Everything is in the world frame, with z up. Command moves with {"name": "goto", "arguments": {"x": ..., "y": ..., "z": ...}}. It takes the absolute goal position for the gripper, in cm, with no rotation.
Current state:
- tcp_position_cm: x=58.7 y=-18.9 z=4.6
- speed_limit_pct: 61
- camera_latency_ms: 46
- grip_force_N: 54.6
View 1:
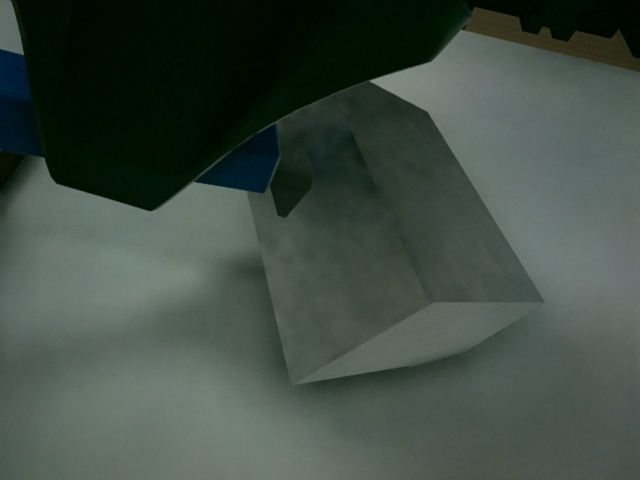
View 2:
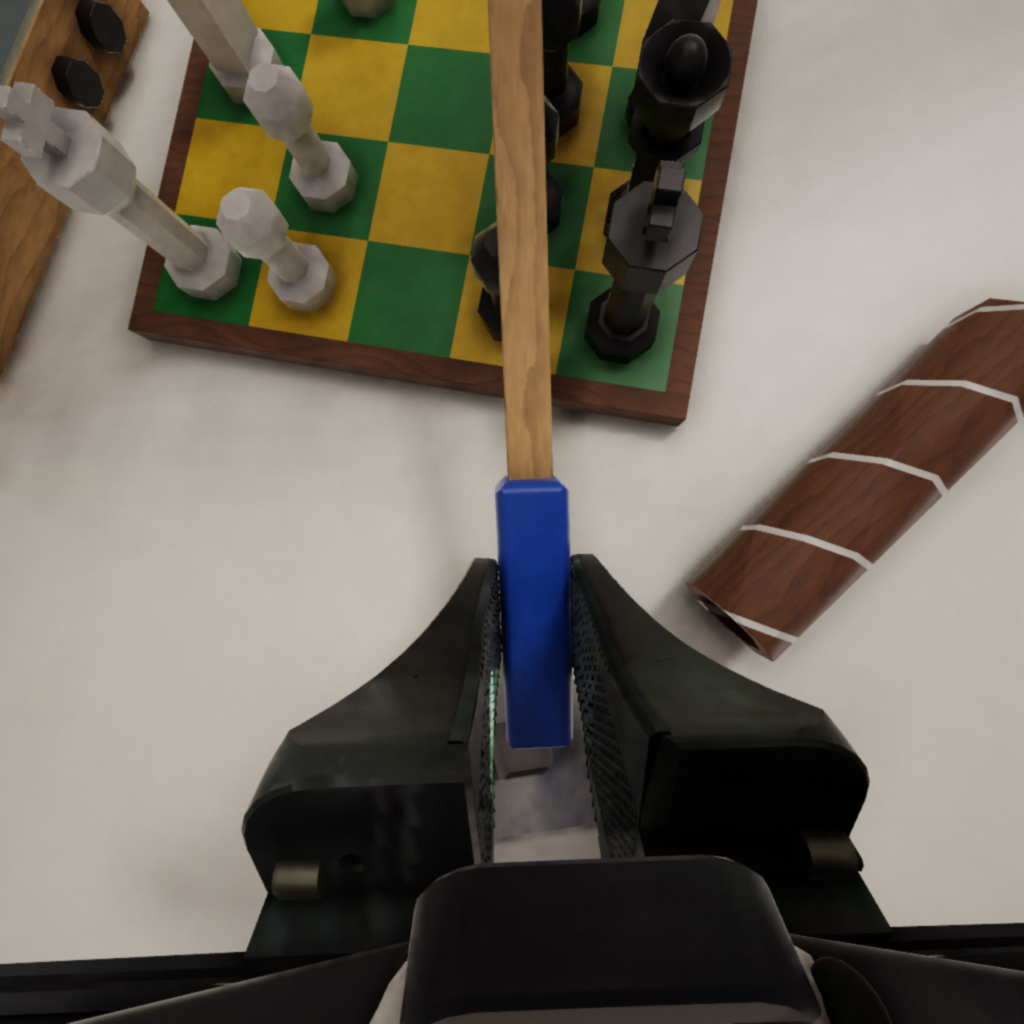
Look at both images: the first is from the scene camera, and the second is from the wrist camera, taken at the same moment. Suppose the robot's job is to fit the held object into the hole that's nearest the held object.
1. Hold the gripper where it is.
{"name": "goto", "arguments": {"x": 58.7, "y": -18.9, "z": 4.6}}
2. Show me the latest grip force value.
54.6 N
